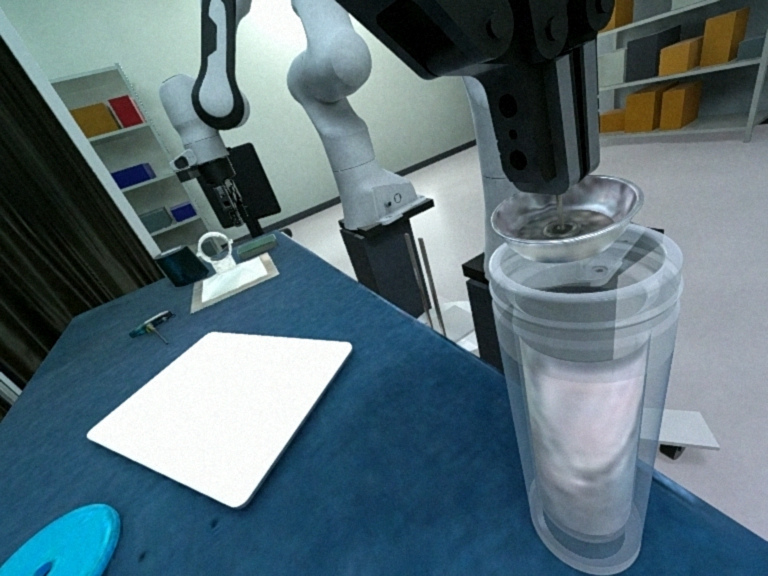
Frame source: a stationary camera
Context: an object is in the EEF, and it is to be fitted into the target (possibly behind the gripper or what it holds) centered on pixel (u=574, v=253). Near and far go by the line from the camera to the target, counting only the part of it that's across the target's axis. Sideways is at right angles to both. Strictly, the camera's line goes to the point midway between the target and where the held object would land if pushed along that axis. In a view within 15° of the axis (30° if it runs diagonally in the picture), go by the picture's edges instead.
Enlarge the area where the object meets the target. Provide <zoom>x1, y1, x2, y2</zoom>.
<zoom>410, 50, 760, 400</zoom>
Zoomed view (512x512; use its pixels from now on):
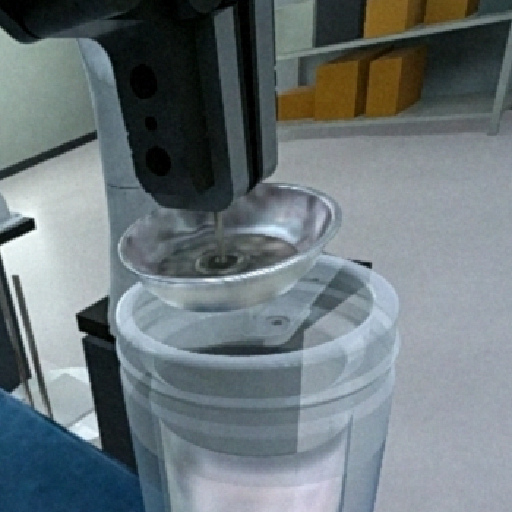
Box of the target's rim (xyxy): [131, 254, 374, 354]
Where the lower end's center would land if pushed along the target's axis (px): [224, 296]
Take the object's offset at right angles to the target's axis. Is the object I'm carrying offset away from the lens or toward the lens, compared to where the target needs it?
It's offset away from the lens.
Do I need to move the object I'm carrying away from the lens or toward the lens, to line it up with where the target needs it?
I need to move it toward the lens.
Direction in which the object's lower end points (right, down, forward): [0.36, 0.77, 0.53]
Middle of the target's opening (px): [239, 297]
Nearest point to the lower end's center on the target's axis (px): [239, 280]
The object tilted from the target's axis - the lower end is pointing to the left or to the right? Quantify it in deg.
3 degrees right
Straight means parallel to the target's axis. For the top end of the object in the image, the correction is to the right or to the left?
right
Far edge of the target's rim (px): [237, 255]
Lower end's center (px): [223, 279]
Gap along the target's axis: 4.8 mm
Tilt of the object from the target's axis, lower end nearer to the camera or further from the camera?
Further
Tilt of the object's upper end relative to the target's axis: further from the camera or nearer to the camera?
Nearer
